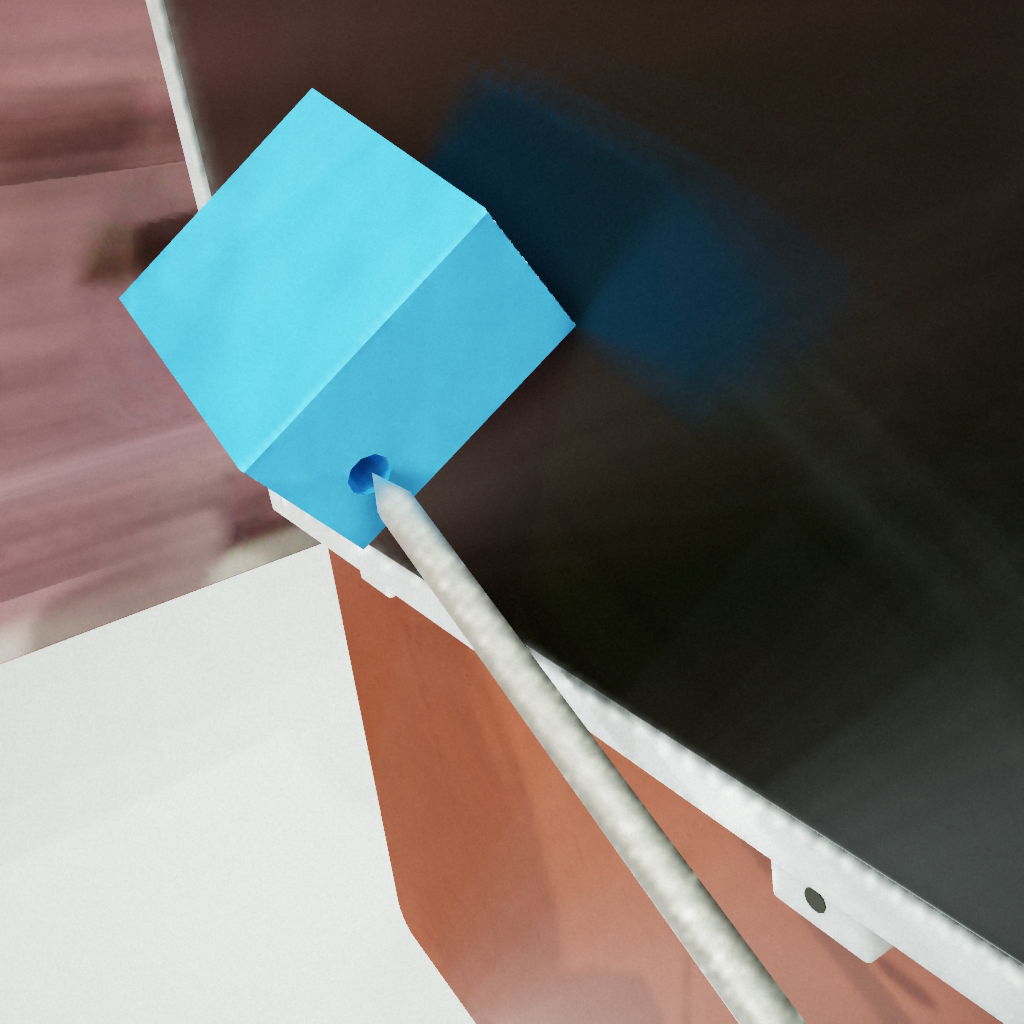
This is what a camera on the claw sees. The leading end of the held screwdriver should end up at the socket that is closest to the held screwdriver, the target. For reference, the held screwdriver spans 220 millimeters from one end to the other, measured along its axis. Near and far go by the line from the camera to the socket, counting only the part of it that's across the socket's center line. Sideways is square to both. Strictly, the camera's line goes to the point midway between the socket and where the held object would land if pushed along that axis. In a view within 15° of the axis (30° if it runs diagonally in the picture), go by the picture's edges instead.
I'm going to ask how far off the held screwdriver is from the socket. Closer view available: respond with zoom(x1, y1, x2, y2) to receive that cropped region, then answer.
zoom(310, 390, 500, 580)
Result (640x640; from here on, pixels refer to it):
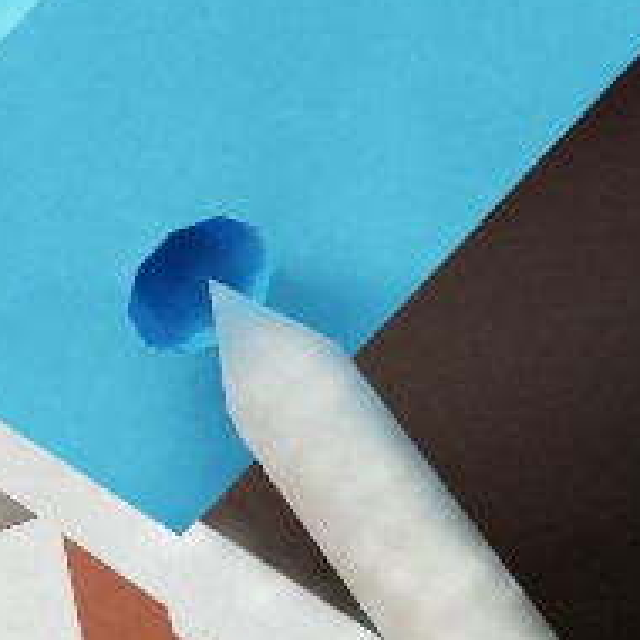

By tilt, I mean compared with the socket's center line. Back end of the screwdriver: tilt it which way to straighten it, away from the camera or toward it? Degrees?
Toward the camera, 9°

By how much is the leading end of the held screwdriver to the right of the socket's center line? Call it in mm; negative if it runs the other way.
0.4

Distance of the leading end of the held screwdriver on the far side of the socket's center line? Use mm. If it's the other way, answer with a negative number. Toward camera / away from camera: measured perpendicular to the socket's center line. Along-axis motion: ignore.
-0.2
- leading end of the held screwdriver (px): (208, 277)
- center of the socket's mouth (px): (202, 286)
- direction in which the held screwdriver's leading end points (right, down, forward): [-0.54, -0.67, 0.50]
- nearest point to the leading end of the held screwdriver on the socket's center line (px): (202, 286)
